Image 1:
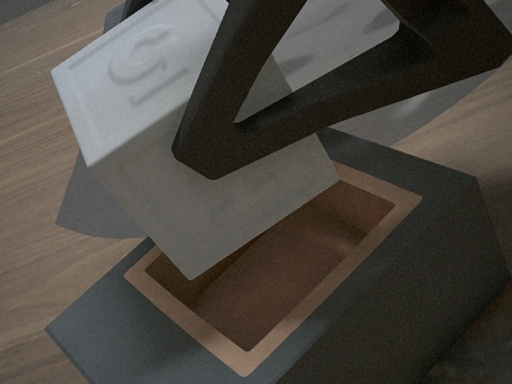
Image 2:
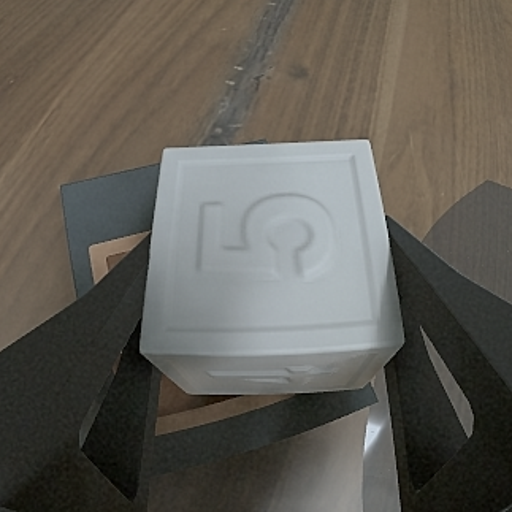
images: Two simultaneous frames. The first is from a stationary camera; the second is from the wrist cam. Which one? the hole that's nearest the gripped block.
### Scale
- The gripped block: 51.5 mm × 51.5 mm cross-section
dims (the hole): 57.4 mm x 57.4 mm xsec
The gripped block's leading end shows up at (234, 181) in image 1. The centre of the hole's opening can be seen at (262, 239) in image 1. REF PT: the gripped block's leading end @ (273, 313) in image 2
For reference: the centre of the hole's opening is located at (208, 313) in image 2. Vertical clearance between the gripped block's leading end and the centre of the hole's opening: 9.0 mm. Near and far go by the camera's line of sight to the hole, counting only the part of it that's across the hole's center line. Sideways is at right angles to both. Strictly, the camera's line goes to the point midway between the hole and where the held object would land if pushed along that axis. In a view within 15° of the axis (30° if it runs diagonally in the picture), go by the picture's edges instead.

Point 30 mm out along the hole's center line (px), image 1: (215, 163)
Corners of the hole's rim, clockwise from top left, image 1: (141, 270), (273, 152), (398, 203), (247, 355)
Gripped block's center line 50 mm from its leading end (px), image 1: (149, 62)
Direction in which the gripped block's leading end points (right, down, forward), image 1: [0.42, 0.61, 0.68]
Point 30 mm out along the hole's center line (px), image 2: (207, 284)
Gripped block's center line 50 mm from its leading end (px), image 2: (268, 238)
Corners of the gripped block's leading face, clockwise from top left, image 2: (194, 242), (347, 236), (363, 389), (186, 394)
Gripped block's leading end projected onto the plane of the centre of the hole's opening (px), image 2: (269, 320)
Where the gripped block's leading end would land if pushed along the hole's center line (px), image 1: (246, 202)

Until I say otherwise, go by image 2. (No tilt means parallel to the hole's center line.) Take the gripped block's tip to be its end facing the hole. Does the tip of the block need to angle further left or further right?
Further left

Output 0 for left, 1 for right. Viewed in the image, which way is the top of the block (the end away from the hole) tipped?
0

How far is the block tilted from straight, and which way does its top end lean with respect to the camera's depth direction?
2 degrees, top end away from the camera

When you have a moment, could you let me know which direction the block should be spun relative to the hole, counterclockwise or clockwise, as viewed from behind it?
Counterclockwise

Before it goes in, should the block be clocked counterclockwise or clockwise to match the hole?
counterclockwise

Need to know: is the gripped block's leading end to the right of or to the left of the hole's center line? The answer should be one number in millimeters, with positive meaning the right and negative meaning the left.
+19.7
